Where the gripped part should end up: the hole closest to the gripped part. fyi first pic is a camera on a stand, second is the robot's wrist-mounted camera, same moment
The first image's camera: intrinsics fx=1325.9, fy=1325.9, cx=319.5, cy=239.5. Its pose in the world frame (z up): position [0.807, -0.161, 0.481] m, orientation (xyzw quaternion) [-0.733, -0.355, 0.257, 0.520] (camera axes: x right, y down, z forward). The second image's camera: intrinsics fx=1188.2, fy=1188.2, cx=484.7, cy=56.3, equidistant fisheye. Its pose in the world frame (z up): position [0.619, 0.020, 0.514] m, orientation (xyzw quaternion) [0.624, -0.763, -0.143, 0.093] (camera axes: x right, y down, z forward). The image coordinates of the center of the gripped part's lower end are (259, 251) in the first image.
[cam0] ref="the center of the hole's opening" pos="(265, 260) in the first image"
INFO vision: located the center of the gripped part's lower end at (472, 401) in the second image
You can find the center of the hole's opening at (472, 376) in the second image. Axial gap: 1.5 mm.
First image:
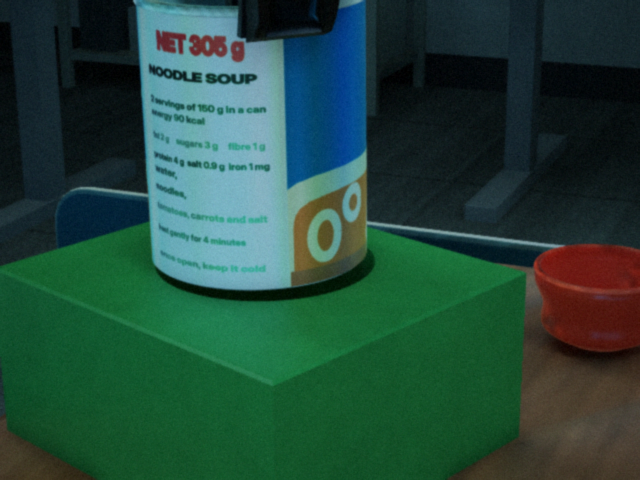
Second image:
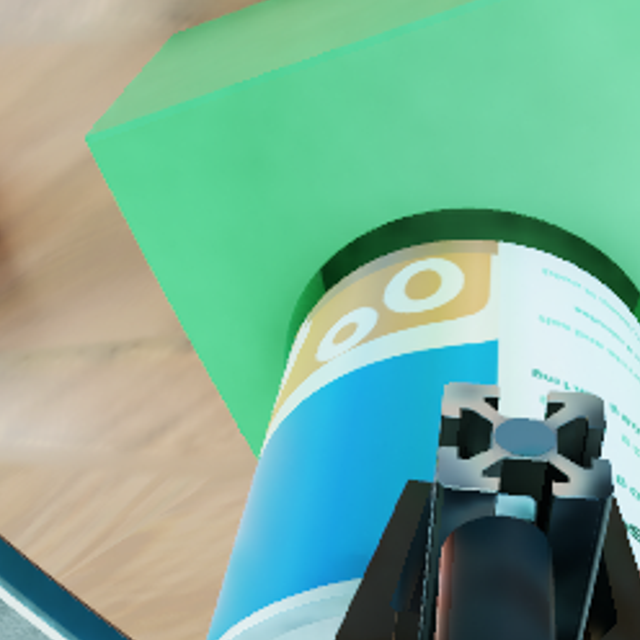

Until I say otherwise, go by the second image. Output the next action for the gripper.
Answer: Move the gripped part 4 mm toward the camera. Then guide it straight in.
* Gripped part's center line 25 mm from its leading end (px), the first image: (256, 171)
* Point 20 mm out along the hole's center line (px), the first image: (263, 196)
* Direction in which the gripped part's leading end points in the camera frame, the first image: [0.02, 0.94, 0.33]
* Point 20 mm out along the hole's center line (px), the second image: (467, 448)
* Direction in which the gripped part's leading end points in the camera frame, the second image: [0.02, -0.33, 0.94]
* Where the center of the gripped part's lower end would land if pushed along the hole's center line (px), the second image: (472, 396)
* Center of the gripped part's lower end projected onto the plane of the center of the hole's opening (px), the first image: (259, 256)
